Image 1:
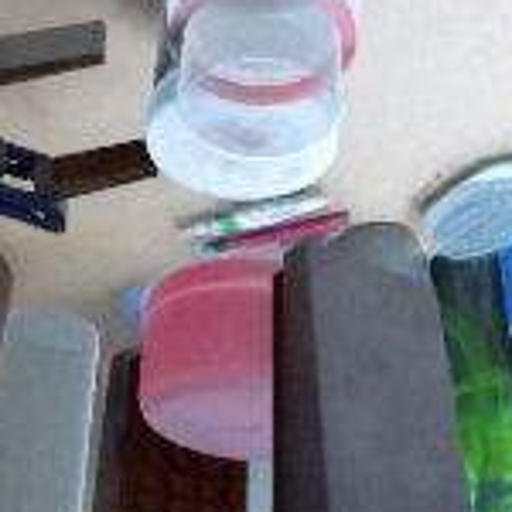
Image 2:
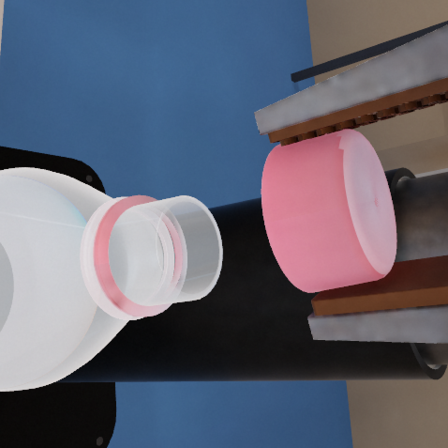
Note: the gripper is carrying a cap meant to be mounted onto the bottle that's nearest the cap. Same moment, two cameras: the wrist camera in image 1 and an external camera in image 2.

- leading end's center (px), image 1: [262, 315]
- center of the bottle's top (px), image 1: [260, 111]
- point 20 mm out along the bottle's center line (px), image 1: [257, 218]
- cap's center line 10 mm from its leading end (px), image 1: [257, 380]
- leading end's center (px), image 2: [298, 216]
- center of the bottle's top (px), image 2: [190, 246]
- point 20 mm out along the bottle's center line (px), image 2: [257, 235]
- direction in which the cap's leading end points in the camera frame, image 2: [-0.88, 0.22, 0.42]
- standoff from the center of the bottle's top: 3.32 cm
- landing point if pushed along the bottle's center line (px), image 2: [179, 238]
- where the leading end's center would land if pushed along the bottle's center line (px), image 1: [265, 129]
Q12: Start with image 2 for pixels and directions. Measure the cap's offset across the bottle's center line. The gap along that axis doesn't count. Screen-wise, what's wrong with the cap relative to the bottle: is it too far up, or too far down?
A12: It's too far up on the screen.
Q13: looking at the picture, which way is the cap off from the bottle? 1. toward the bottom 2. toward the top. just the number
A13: 2
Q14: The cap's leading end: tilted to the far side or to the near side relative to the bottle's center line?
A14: near side
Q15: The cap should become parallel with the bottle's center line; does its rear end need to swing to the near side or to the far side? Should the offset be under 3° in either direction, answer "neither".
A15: neither
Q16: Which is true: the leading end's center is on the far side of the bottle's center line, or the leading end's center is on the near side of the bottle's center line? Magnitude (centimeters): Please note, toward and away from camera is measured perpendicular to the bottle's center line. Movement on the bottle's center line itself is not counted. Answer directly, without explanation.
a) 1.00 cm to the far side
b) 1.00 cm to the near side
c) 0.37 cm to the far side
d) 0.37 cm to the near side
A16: d
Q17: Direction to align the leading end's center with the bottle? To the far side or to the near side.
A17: far side
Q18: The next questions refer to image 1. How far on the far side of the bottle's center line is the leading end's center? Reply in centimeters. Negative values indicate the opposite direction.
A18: 0.44
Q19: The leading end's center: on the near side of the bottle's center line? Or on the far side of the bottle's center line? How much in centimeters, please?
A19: far side, 0.44 cm
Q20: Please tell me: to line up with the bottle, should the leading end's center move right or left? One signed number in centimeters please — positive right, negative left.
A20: -0.08
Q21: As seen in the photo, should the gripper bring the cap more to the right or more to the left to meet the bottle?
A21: It should bring it more to the left.
